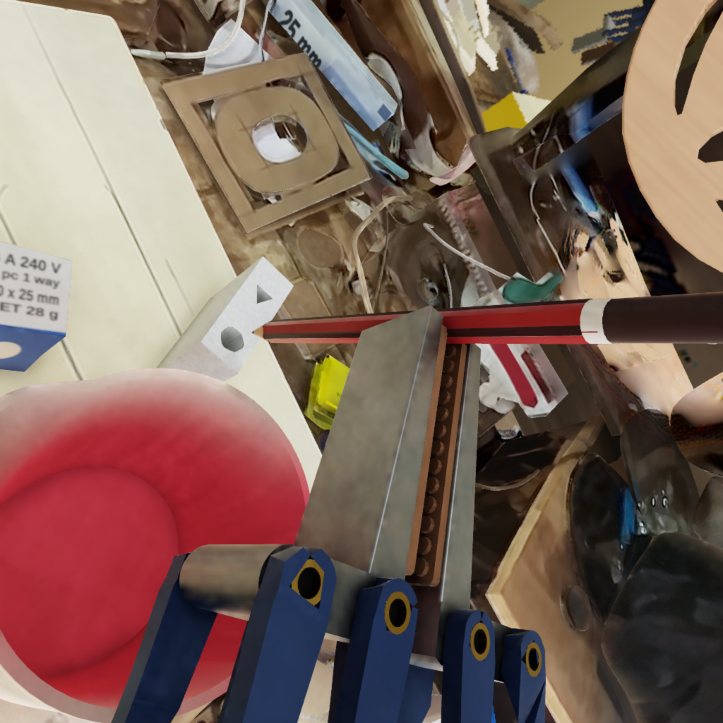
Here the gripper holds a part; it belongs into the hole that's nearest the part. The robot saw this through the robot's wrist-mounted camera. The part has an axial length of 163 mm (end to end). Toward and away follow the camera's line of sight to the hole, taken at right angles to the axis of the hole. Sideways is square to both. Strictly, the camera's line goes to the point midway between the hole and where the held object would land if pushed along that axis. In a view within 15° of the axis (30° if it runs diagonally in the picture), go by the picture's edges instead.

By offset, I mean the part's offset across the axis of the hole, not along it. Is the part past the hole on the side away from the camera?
No
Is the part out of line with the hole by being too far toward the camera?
Yes
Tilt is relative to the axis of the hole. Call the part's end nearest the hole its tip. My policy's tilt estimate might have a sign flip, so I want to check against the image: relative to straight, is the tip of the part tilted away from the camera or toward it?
The tip is tilted away from the camera.
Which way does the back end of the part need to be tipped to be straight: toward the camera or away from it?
The back end needs to be tipped away from the camera.
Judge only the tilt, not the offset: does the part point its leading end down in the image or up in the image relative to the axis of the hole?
up
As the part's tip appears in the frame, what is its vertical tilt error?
Tip tilted up
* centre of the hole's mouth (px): [232, 339]
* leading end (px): [252, 332]
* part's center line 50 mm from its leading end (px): [325, 330]
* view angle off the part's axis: 26.0°
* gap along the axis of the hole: 17 mm
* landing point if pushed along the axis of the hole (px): [229, 347]
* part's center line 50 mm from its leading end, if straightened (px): [337, 278]
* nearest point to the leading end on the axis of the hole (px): [255, 324]
